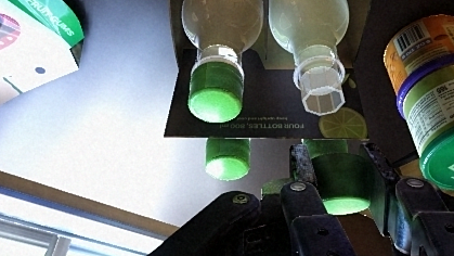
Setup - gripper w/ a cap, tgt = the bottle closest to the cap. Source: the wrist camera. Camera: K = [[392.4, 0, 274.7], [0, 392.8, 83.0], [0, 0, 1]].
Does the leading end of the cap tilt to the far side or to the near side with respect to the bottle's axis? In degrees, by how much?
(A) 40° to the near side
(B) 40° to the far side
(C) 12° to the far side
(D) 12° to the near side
D
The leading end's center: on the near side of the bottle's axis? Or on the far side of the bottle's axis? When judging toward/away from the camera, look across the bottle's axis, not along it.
far side
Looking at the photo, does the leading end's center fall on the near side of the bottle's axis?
no
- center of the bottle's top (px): [323, 101]
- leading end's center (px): [335, 164]
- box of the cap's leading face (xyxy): [304, 152, 366, 175]
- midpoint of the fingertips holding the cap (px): [333, 164]
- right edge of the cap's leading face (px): [366, 161]
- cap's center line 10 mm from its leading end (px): [337, 188]
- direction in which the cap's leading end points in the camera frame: [-0.03, -0.83, 0.55]
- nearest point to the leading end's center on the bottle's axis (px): [334, 162]
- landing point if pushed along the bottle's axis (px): [324, 104]
